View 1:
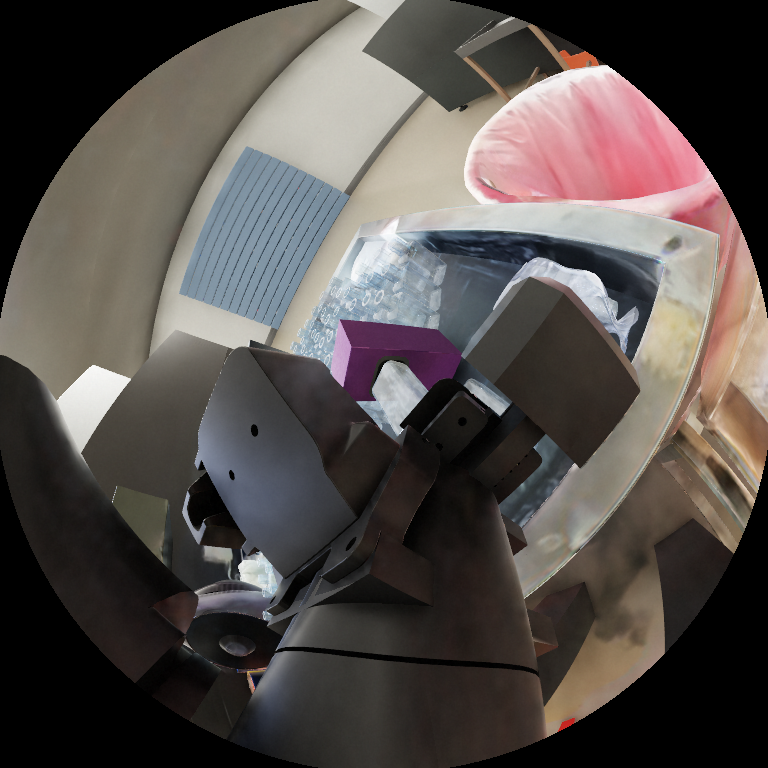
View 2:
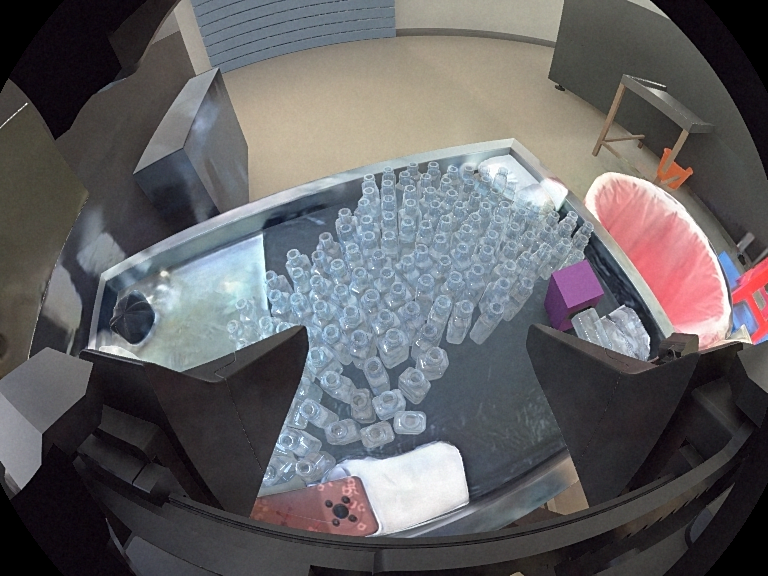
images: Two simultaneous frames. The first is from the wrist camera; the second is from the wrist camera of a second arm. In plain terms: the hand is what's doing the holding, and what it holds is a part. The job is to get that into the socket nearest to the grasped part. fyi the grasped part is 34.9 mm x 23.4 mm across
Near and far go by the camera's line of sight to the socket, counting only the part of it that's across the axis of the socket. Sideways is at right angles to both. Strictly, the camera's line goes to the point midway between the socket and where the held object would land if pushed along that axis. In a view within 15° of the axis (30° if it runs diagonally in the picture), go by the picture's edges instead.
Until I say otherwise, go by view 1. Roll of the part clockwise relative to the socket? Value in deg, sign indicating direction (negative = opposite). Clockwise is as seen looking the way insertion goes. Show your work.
Across its leading end, its midline runs from [380, 394] to [397, 361]
Matched to the socket, that would run from [384, 394] to [393, 360]
So it's rolled about 13° clockwise
Answer: +13
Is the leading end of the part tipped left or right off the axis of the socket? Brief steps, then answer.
Leading end at [388, 378]
30 mm back along its center line: [403, 399]
If it were straight, that would be at [401, 401]
The difference has a component of 2.6 px right
At about 1.32 px/mm, that's 2.6 / 1.32 = 2.0 mm
Its back end leans asin(2.0 / 30) = 4° that way, so its leading end points left
Answer: left
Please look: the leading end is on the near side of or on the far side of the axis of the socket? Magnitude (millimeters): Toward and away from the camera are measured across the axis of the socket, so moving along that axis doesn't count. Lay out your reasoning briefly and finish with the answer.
View 1: leading end at [388, 378], socket at [389, 378]
View 2: leading end at [582, 313], socket at [579, 312]
Let g be the gap along the axis, d the offset away from view 1's camera, and s the offset to the right in view 1
s ≈ -0.4 mm
In view 1 it looks 0.1 mm out along the axis: 0.67 g + 0.74 d = 0.1
In view 2 it looks 2.7 mm out along the axis: 0.97 g + 0.07 d + 0.23 s = 2.7
Solving: g = 3.1 mm, d = -2.6 mm
Answer: 2.6 mm to the near side
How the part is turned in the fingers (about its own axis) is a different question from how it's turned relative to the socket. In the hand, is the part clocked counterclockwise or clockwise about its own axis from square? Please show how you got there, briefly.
Across its leading end, its midline runs from [380, 394] to [397, 361]
Square in the fingers, that would run from [376, 393] to [401, 362]
So it's rolled about 14° counterclockwise
Answer: counterclockwise
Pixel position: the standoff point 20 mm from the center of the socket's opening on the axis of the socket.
[397, 392]
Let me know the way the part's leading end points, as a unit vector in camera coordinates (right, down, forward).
[-0.36, -0.55, 0.75]
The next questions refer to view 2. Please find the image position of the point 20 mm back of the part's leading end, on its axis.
[588, 327]
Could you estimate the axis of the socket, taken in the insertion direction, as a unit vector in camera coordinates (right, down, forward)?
[-0.16, -0.84, 0.51]
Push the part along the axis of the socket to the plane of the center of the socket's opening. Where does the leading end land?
[581, 311]
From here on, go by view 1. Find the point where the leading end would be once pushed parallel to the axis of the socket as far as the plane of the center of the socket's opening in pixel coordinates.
[387, 376]
